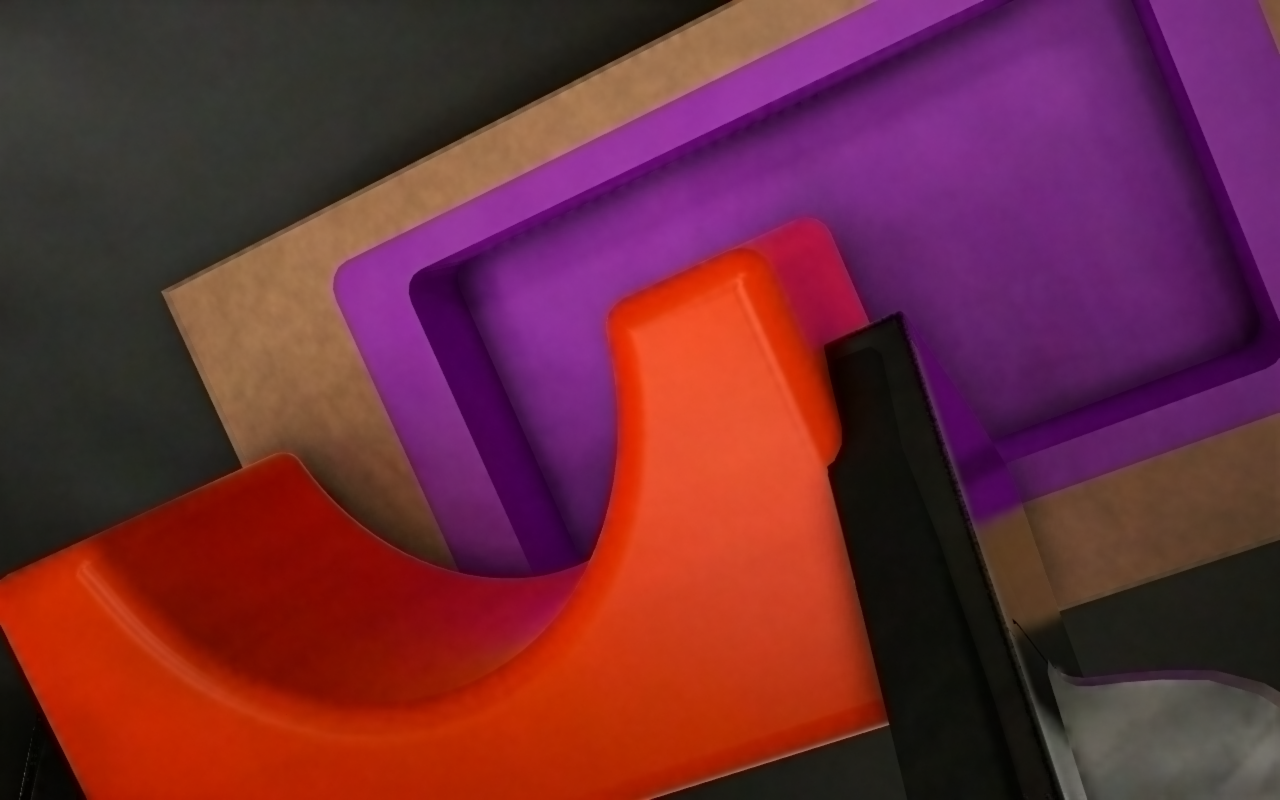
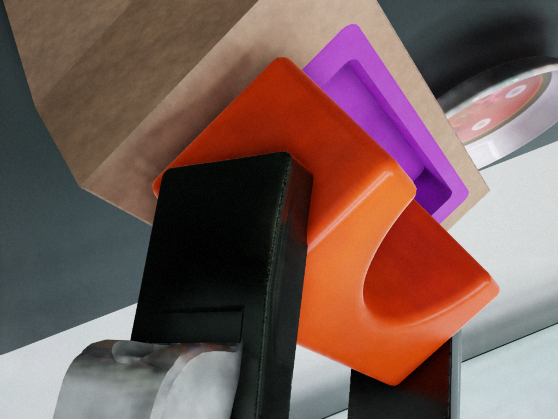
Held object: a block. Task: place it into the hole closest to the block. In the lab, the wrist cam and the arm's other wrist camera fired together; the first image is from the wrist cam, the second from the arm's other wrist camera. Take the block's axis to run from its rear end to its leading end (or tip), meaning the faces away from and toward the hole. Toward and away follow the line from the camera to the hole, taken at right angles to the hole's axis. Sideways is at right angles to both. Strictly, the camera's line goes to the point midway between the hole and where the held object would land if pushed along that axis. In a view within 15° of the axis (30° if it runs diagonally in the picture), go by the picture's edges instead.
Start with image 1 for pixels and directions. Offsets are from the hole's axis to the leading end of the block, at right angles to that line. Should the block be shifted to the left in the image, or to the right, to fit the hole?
It should be shifted to the right.

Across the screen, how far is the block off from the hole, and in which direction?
19 mm to the left

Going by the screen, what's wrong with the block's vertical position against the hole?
It's low
